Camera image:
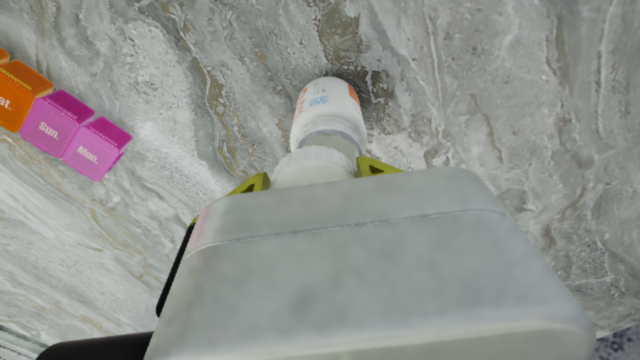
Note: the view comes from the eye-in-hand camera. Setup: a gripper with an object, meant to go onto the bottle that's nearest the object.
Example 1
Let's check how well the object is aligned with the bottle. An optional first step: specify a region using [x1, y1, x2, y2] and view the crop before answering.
[200, 70, 390, 260]
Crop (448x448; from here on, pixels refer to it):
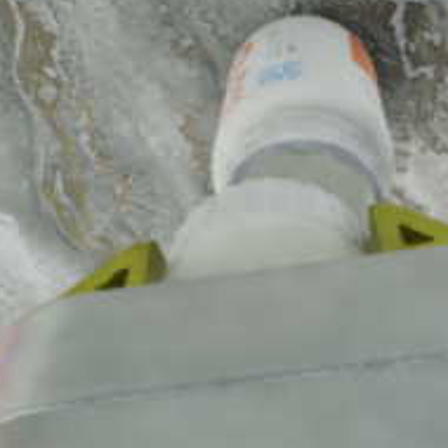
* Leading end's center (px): (272, 276)
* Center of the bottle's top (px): (303, 215)
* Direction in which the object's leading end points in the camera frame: [-0.02, -0.43, 0.90]
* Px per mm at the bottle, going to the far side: 4.0
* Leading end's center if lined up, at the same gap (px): (303, 261)
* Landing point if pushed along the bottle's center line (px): (274, 229)
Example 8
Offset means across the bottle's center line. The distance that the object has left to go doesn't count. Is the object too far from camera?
Yes
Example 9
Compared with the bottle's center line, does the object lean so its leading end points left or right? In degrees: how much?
2° left
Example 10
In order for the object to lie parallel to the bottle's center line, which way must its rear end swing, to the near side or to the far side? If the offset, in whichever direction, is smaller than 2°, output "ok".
Far side
